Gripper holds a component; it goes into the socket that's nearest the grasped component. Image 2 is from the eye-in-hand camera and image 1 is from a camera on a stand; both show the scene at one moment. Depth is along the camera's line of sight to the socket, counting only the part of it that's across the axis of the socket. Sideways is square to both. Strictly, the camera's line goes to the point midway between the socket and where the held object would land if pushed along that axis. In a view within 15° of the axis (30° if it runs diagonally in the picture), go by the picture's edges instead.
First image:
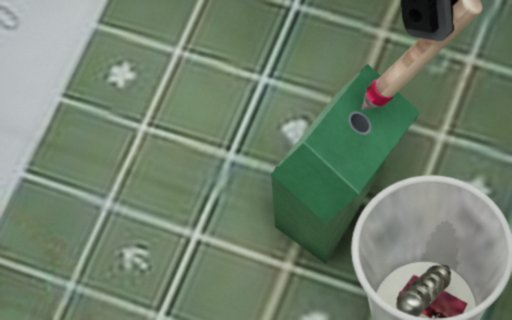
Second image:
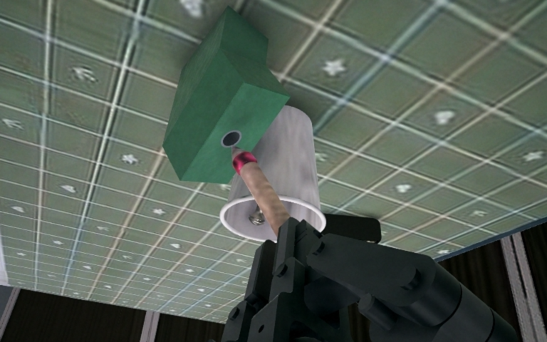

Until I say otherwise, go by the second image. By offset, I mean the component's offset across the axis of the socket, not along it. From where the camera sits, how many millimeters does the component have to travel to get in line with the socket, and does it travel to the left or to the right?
2 mm, to the right

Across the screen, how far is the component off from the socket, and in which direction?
2 mm to the left

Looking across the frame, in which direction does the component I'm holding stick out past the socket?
To the left.

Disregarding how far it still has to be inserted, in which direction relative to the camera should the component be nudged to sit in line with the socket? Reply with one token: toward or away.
away
